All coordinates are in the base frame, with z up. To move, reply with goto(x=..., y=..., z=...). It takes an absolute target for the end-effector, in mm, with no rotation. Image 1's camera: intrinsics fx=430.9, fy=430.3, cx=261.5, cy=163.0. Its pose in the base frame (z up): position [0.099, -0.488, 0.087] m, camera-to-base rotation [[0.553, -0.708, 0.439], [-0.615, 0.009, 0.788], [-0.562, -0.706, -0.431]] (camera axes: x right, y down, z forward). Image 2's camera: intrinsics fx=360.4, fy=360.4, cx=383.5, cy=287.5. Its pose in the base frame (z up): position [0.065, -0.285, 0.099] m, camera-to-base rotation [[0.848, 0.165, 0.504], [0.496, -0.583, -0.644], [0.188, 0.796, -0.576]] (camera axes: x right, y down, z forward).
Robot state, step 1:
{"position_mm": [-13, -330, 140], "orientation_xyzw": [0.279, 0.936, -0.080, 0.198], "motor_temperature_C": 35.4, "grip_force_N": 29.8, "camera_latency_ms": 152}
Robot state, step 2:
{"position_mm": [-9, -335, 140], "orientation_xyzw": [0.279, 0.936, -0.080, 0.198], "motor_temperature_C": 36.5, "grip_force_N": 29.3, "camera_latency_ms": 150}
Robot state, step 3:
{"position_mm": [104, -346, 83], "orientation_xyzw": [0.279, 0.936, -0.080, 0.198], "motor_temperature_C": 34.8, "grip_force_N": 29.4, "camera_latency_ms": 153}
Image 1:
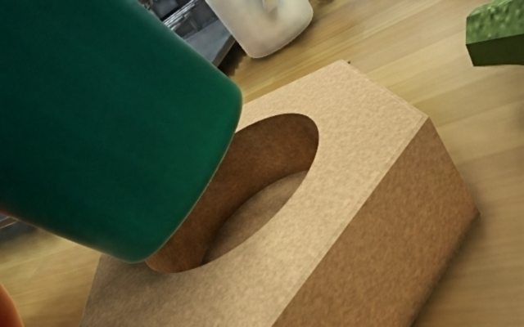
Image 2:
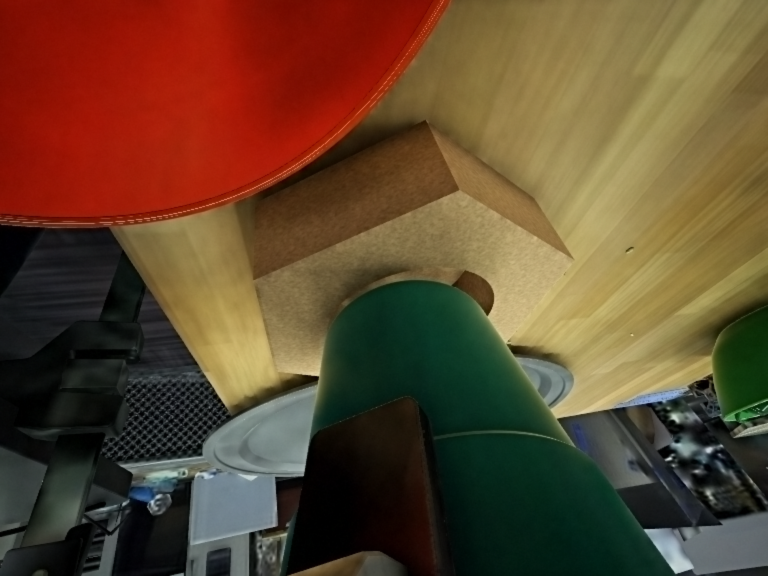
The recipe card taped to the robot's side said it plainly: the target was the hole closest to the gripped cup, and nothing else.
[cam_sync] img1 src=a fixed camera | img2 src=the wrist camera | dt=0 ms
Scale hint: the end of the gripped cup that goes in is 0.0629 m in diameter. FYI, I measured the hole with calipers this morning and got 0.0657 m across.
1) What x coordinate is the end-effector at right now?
104 mm
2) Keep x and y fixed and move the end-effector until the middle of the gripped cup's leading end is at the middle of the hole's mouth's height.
goto(x=104, y=-346, z=73)
